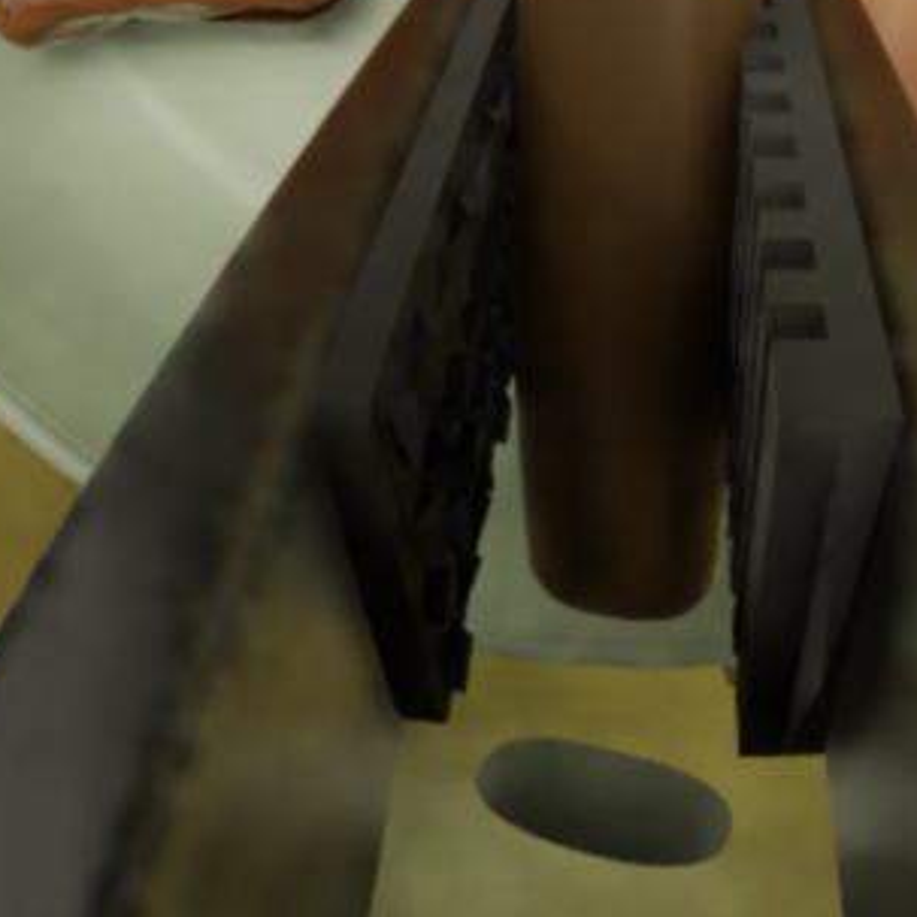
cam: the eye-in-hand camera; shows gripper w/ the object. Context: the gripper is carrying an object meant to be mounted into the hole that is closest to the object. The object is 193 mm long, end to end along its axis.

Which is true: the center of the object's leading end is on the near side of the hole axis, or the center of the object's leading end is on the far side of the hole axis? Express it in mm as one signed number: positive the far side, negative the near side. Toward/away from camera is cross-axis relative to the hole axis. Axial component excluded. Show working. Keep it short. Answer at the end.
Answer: Leading end at (624, 590), hole at (605, 799)
Gap along the axis ≈ 16.6 mm
Pushed straight in, it lands at (577, 776)
Its miss has a component of 15.8 px to the far side
Scale that way ≈ 6.78 px/mm
Offset = 15.8 / 6.78 = 2.3 mm
Answer: +2.3

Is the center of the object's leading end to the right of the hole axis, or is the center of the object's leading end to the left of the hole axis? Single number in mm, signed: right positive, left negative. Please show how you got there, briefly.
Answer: Leading end at (624, 590), hole at (605, 799)
Gap along the axis ≈ 16.6 mm
Pushed straight in, it lands at (577, 776)
Its miss has a component of 32.6 px left
Scale that way ≈ 13.98 px/mm
Offset = 32.6 / 13.98 = 2.3 mm
Answer: -2.3

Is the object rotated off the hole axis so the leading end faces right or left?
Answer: right

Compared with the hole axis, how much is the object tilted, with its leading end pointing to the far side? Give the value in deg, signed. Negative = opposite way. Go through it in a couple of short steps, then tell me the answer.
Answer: If it were straight, the object would be seen about 68° from end-on
It's seen about 47° from end-on
Its back end leans 68 - 47 = 21° to the near side, so its leading end points to the far side
Answer: +21
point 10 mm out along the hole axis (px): (633, 690)
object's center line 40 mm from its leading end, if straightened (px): (754, 44)
